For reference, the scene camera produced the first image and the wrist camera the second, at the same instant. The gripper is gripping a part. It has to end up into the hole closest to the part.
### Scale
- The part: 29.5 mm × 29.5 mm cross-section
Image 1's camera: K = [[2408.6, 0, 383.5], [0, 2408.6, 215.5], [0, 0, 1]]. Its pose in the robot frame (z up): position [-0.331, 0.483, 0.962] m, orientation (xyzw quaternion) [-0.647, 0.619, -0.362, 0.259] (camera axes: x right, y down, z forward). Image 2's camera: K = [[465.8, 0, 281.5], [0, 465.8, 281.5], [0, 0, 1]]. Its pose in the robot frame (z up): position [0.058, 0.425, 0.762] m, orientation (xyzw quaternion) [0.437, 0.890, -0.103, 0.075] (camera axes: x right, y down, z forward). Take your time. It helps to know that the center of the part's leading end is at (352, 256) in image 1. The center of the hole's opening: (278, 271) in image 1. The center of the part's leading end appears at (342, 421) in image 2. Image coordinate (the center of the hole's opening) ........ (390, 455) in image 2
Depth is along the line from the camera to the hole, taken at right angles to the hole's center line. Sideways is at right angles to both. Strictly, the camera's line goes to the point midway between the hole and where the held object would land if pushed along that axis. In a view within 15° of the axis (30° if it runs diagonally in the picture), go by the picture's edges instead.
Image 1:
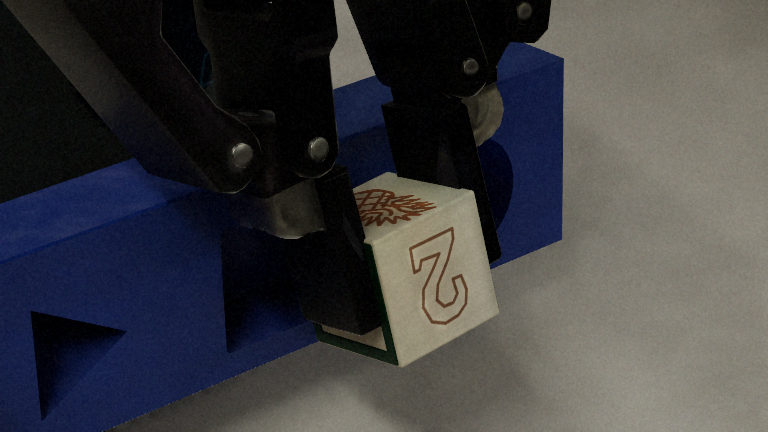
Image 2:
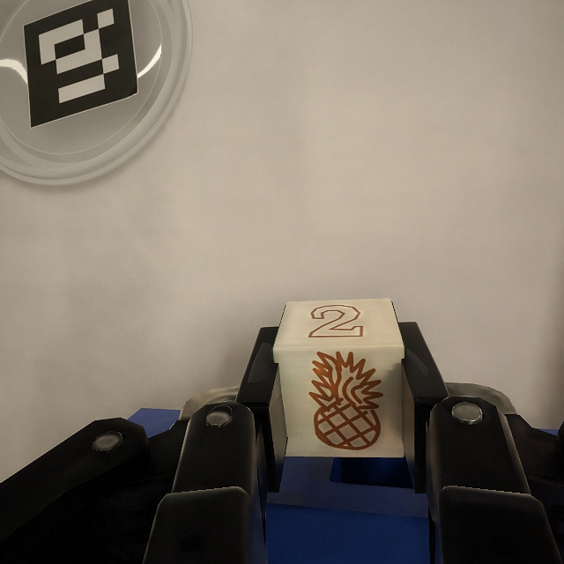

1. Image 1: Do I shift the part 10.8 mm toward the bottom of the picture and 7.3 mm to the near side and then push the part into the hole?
Not yet. Swing the part's back end 8 deg toward the bottom of the picture and 7 deg to the far side, pivoting on its leading end. Twist it 5 deg clockwise, as seen from its back end. Then make that move, and slide it straight in.
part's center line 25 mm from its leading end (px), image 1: (424, 275)
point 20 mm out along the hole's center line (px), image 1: (335, 302)
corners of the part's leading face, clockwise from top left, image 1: (286, 220), (388, 170), (415, 289), (315, 342)
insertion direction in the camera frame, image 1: [-0.64, -0.32, 0.70]
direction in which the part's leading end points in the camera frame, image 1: [-0.63, -0.15, 0.76]
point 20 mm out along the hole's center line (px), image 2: (389, 385)
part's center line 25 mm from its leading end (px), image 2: (338, 336)
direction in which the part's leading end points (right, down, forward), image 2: [0.08, 0.95, 0.31]
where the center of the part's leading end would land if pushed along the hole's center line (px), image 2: (343, 458)
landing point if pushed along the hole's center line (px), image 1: (321, 240)
